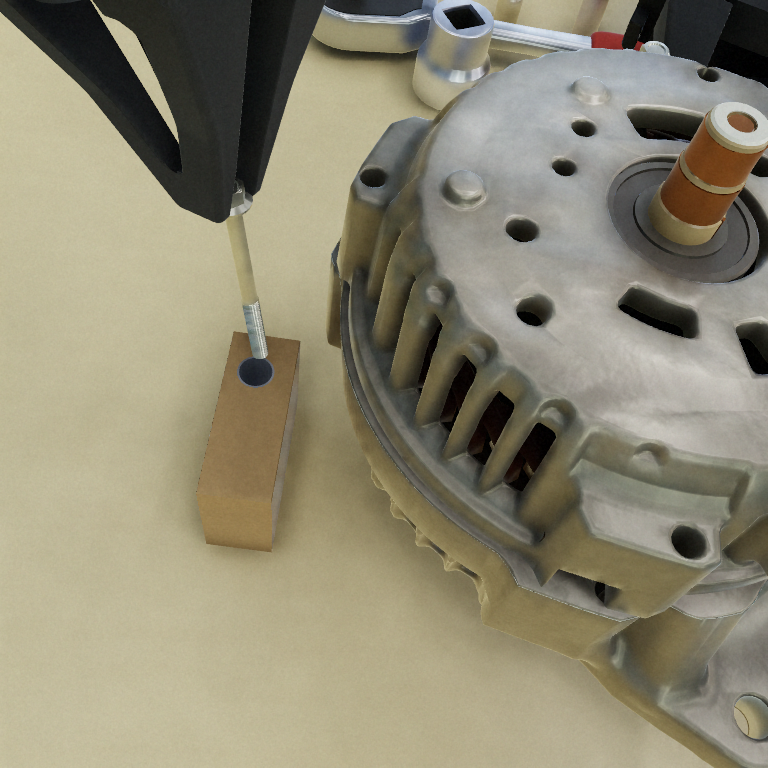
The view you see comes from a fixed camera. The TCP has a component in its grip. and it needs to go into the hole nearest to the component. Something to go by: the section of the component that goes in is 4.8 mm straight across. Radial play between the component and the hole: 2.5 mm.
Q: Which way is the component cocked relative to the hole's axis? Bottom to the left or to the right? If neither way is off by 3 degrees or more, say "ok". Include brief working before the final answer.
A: Bottom at [260, 354]
50 mm back along its center line: [236, 229]
If it were straight, that would be at [257, 243]
The difference has a component of 21.2 px to the left
At about 4.12 px/mm, that's 21.2 / 4.12 = 5.1 mm
Its rear end leans asin(5.1 / 50) = 6° that way, so its bottom points to the right
=> right
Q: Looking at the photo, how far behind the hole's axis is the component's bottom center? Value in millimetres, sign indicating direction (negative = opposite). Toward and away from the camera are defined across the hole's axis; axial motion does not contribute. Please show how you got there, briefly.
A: Bottom at [260, 354], hole at [255, 371]
Gap along the axis ≈ 1.4 mm
Pushed straight in, it lands at [260, 356]
Its miss has a component of 14.9 px away from the viewer
Scale that way ≈ 2.86 px/mm
Offset = 14.9 / 2.86 = 5.2 mm
=> 5.2
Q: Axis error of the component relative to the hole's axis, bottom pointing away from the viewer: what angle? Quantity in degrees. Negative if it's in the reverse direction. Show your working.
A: If it were straight, the component would be seen about 33° from end-on
It's seen about 39° from end-on
Its rear end leans 39 - 33 = 6° away from the viewer, so its bottom points toward the viewer
=> -6
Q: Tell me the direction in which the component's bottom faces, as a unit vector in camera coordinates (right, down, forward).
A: [0.00, 0.59, 0.81]
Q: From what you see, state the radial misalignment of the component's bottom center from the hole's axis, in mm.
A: 5.4 mm
